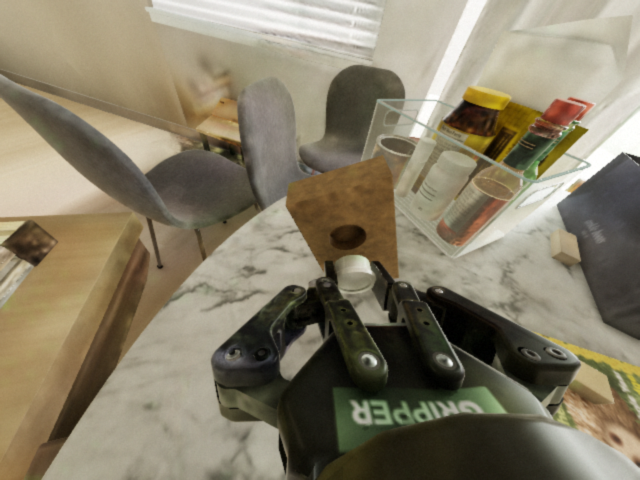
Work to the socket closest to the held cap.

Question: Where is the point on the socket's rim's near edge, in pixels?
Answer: (345,224)
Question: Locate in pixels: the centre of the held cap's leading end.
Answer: (351,265)
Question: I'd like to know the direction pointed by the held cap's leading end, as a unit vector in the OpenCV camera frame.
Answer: [-0.02, -0.76, 0.65]
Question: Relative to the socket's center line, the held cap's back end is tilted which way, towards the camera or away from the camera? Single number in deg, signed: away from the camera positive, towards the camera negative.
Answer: 1
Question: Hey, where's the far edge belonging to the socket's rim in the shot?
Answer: (349,249)
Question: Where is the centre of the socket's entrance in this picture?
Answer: (347,238)
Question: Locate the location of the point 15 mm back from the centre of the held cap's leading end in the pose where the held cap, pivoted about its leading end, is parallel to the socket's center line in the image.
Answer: (353,281)
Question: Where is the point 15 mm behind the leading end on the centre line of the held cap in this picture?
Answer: (353,281)
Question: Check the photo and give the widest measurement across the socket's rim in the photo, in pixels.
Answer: 38 px
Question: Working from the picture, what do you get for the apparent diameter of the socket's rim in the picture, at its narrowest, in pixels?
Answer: 25 px
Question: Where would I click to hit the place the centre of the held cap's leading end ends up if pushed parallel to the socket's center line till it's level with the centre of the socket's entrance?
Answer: (349,248)
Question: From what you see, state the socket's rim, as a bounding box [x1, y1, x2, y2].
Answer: [328, 224, 366, 249]
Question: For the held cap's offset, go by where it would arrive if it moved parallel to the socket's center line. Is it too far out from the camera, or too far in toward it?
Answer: Too far out from the camera, 14.3 mm.
